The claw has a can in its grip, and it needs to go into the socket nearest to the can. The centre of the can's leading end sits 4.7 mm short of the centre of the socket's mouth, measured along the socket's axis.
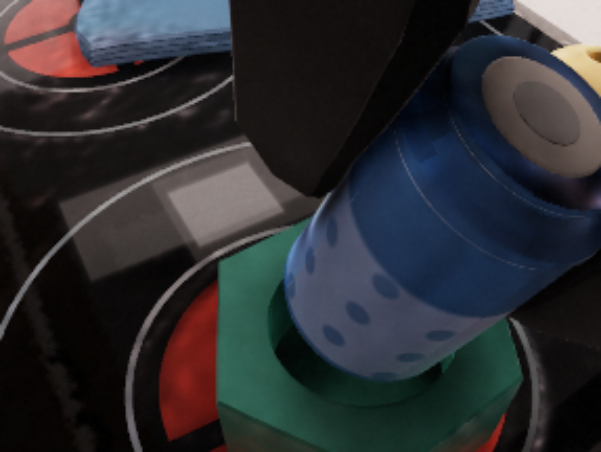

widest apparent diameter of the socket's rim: 193 px
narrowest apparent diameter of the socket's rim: 159 px
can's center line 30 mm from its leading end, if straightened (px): (396, 89)
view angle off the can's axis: 34.9 degrees
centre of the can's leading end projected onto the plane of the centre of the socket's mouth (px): (367, 318)
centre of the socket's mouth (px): (364, 319)
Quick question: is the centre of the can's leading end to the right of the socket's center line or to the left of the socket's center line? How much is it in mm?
0 mm
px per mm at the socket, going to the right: 8.3
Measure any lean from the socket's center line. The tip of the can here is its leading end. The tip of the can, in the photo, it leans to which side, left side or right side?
left
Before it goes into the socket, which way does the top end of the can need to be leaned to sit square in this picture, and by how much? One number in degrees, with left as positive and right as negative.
20.6°
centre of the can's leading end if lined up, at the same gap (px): (367, 297)
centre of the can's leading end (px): (370, 296)
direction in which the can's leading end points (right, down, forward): [-0.34, 0.62, 0.71]
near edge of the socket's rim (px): (351, 404)
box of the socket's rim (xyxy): [267, 245, 459, 405]
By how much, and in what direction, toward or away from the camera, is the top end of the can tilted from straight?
6.7° toward the camera
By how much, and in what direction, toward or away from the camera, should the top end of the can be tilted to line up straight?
6.7° away from the camera
